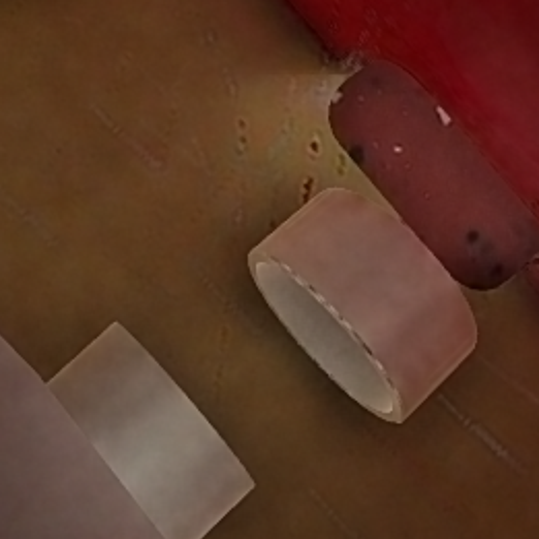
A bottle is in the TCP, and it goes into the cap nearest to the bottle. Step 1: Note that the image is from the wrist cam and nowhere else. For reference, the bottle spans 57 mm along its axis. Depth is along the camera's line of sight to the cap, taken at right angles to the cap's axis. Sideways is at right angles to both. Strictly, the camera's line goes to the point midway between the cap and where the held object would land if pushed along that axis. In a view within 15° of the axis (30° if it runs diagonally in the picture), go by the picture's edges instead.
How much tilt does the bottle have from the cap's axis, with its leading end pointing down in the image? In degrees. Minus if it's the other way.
-1
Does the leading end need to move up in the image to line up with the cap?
no
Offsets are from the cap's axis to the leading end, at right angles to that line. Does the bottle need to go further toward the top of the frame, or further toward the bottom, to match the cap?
Further toward the bottom
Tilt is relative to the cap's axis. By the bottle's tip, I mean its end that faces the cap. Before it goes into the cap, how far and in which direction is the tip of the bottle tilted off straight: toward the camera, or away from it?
3° toward the camera
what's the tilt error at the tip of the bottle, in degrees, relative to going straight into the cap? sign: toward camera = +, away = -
+3°
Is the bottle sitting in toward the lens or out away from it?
in
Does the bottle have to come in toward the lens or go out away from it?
out
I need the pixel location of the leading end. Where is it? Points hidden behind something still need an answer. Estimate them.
[183, 401]
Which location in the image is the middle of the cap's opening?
[321, 336]
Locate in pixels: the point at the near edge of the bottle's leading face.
[186, 395]
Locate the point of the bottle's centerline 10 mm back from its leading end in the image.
[124, 456]
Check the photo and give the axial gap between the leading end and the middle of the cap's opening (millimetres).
22
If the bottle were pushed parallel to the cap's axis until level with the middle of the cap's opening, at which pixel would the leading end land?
[309, 287]
